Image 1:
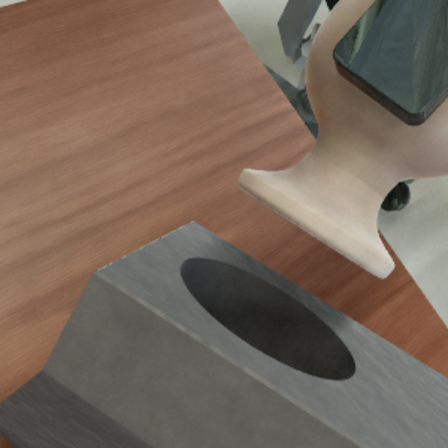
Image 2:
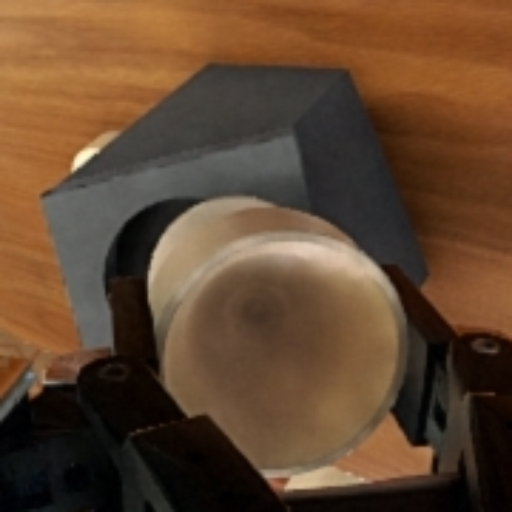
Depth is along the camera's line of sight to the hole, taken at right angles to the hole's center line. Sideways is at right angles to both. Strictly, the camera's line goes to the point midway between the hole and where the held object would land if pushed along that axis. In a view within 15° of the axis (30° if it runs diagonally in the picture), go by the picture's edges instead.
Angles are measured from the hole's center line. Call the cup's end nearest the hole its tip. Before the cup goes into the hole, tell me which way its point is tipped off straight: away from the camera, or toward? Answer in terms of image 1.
Toward

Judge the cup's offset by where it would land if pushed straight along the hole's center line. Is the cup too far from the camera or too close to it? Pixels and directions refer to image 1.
Too far from the camera, by 13 mm.

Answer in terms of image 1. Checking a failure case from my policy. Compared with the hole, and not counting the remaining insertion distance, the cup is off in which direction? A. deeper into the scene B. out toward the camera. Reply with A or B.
A

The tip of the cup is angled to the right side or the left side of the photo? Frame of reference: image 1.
It is angled to the left side.

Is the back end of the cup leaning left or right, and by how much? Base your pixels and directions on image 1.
Right, 2°

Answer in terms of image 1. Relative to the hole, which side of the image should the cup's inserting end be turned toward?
Right
